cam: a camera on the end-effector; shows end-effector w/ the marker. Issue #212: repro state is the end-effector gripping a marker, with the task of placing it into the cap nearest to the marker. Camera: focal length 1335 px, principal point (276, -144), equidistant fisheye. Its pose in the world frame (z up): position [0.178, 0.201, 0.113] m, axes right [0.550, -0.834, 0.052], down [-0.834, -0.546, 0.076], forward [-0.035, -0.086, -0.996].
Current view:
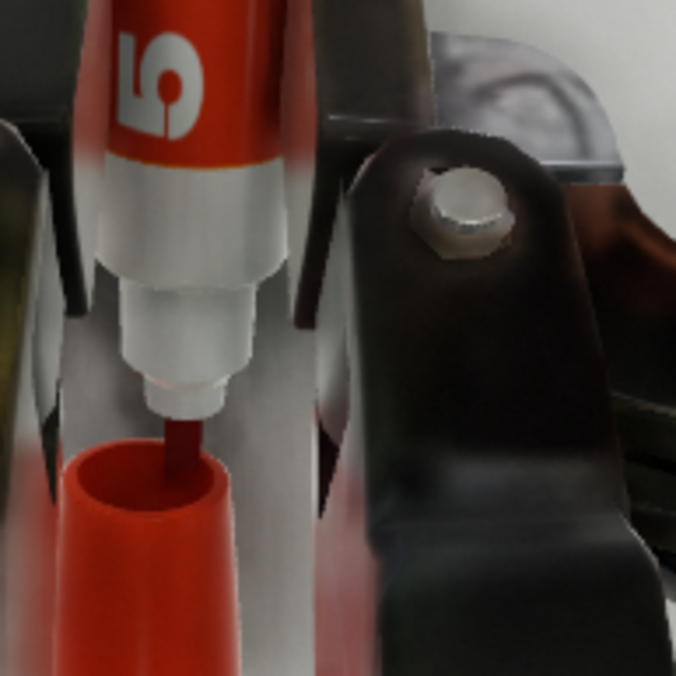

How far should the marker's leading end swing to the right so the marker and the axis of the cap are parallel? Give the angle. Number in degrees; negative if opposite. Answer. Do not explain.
0

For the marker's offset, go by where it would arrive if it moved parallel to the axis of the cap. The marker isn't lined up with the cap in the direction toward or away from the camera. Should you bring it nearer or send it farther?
Nearer

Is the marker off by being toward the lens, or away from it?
Away from the lens, 2.0 mm.

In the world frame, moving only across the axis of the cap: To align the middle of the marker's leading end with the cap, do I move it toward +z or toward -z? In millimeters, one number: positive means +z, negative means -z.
2.1

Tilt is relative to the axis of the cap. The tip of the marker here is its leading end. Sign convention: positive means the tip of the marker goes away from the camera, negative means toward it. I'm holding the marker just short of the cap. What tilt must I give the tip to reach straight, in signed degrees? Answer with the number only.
-2

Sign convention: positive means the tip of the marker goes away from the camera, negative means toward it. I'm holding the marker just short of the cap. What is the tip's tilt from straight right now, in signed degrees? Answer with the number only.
2

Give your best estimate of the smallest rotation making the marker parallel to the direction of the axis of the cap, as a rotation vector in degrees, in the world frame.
[-1, 2, 0]

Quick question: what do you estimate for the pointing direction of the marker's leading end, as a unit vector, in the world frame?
[-0.86, -0.51, -0.04]

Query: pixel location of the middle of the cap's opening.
(145, 476)

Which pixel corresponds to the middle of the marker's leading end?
(182, 459)

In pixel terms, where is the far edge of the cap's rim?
(147, 443)

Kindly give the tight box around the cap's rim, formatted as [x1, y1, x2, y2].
[77, 443, 214, 511]

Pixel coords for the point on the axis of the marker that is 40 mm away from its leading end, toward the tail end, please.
(197, 28)

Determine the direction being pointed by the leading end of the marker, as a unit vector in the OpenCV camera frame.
[-0.05, 0.99, 0.11]

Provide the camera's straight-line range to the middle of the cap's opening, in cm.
12.1 cm

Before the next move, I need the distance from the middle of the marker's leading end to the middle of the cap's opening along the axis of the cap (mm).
0.6 mm

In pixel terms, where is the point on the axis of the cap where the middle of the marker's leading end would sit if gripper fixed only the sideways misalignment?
(145, 469)

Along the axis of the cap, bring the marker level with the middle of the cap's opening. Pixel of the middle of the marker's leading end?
(182, 465)
